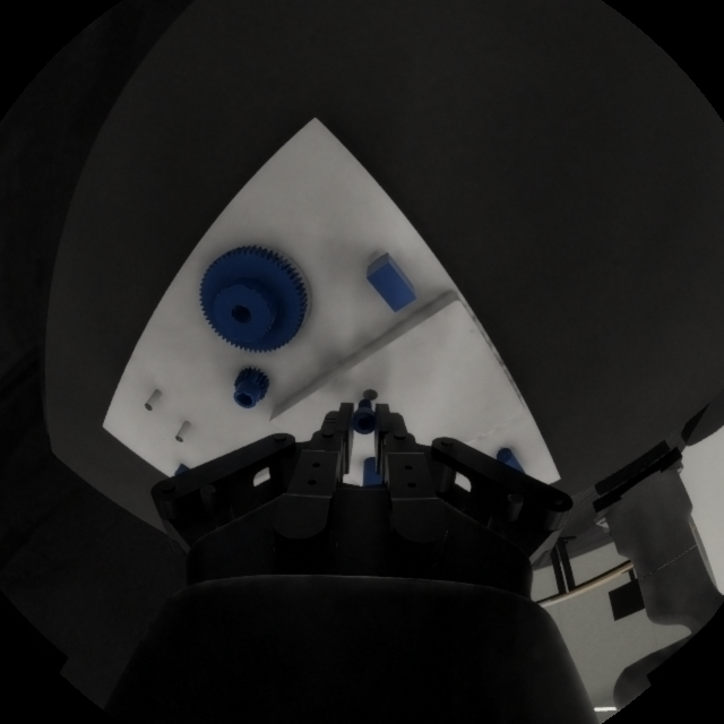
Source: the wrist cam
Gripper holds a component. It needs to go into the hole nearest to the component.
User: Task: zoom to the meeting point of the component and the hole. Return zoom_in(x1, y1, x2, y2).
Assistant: zoom_in(290, 360, 410, 480)
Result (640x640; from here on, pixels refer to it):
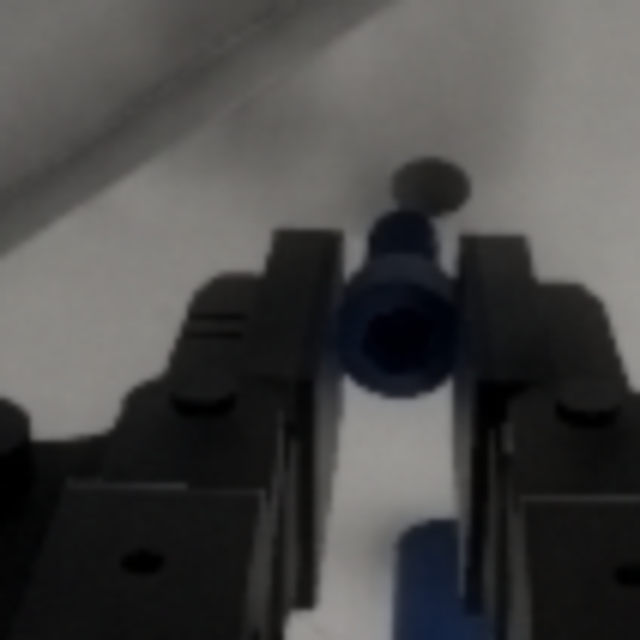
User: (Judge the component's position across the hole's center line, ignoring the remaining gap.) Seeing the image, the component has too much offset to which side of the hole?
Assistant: The left
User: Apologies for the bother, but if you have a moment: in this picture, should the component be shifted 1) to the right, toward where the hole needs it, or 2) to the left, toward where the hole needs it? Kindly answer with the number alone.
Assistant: 1
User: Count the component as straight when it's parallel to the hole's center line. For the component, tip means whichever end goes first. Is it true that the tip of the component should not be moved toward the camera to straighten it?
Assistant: No
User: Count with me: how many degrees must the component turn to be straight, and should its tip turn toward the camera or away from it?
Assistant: 24 degrees, toward the camera.
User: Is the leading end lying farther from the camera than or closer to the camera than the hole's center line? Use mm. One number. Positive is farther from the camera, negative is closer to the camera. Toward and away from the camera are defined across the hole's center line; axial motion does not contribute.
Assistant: 4.8
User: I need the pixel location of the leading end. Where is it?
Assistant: (402, 242)
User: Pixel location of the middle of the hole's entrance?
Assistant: (430, 188)
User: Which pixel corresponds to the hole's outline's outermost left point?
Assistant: (390, 186)
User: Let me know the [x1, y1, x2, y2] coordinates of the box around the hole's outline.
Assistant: [390, 159, 469, 217]
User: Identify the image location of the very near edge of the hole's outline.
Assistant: (431, 159)
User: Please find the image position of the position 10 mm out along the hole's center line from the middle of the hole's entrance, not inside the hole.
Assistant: (427, 250)
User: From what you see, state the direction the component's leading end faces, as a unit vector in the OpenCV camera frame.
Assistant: [0.03, -0.21, 0.98]
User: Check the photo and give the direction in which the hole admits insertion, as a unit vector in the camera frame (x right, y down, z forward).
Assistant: [0.05, -0.59, 0.80]
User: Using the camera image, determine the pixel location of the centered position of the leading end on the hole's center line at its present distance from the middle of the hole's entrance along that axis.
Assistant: (429, 213)
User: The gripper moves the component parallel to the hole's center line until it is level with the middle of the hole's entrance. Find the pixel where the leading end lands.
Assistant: (403, 217)
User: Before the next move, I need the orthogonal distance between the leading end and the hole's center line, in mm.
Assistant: 5.6
